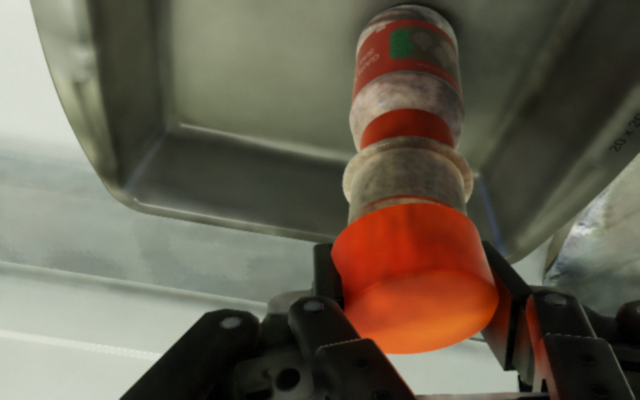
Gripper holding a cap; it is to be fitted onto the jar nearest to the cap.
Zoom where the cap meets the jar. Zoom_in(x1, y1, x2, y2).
zoom_in(260, 100, 510, 350)
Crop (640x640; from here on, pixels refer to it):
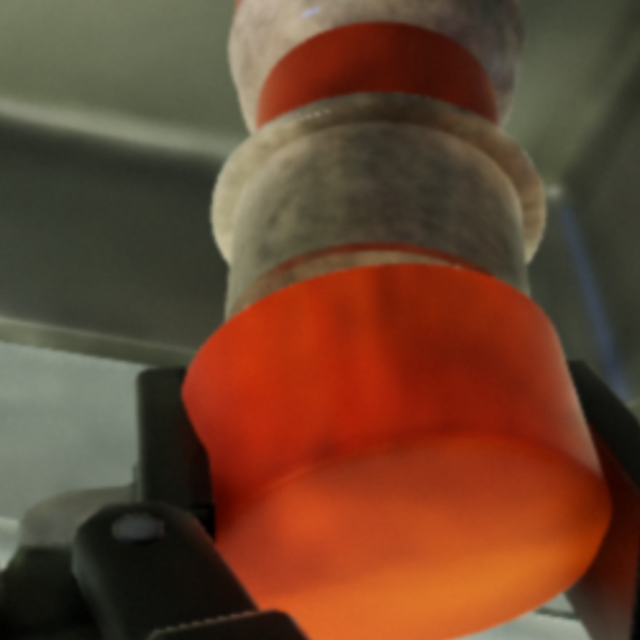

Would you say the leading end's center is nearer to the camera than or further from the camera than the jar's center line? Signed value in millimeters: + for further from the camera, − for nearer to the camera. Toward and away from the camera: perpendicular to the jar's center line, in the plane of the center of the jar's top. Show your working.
Leading end at (368,386), jar at (376,347)
Gap along the axis ≈ 13.0 mm
Pushed straight on, it lands at (367,301)
Its miss has a component of 46.5 px nearer to the camera
Scale that way ≈ 5.24 px/mm
Offset = 46.5 / 5.24 = 8.9 mm
Answer: -8.9

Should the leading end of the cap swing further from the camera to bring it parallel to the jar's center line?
Yes

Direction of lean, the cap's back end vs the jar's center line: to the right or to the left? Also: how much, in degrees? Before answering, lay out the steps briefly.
Leading end at (368,386)
20 mm back along its center line: (400,539)
If it were straight, that would be at (370,537)
The difference has a component of 29.7 px to the right
At about 9.61 px/mm, that's 29.7 / 9.61 = 3.1 mm
Its back end leans asin(3.1 / 20) = 9° that way, so its leading end points to the left
Answer: Right, 9°

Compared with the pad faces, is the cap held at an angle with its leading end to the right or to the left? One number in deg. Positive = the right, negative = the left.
-2

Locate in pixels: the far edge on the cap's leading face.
(369,487)

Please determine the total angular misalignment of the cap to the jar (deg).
9°
